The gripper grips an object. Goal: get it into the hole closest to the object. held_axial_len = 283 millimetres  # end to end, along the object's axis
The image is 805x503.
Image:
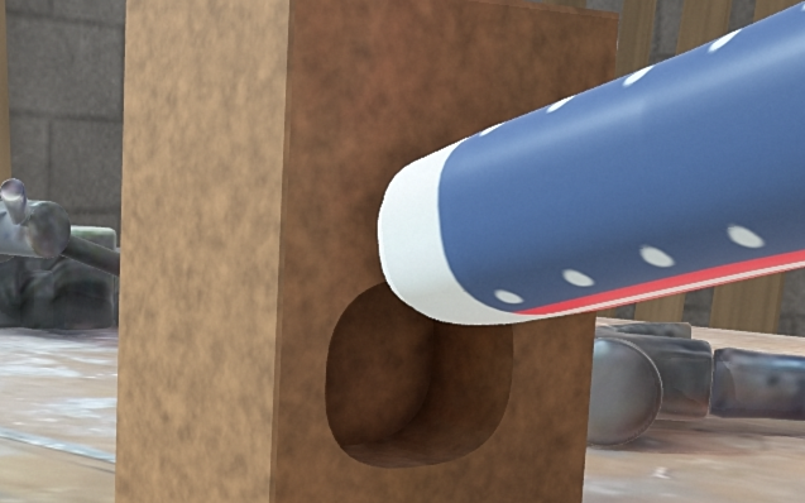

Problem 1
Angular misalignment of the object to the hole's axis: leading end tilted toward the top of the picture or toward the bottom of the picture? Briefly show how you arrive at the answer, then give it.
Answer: Leading end at (458, 246)
30 mm back along its center line: (620, 197)
If it were straight, that would be at (645, 260)
The difference has a component of 57.8 px toward the top of the picture
At about 9.0 px/mm, that's 57.8 / 9.0 = 6.4 mm
Its tail end leans asin(6.4 / 30) = 12° that way, so its leading end points toward the bottom of the picture
Answer: down
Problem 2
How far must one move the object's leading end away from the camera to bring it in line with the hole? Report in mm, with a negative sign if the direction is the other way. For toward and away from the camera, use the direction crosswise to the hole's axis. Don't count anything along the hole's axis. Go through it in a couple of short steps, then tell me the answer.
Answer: Leading end at (458, 246), hole at (423, 372)
Gap along the axis ≈ 9.8 mm
Pushed straight in, it lands at (407, 242)
Its miss has a component of 35.2 px nearer to the camera
Scale that way ≈ 5.38 px/mm
Offset = 35.2 / 5.38 = 6.5 mm
Answer: 6.5
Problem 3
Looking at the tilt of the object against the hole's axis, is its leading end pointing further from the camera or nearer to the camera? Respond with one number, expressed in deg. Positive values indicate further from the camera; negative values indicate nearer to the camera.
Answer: 9
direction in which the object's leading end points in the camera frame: [-0.41, 0.08, 0.91]
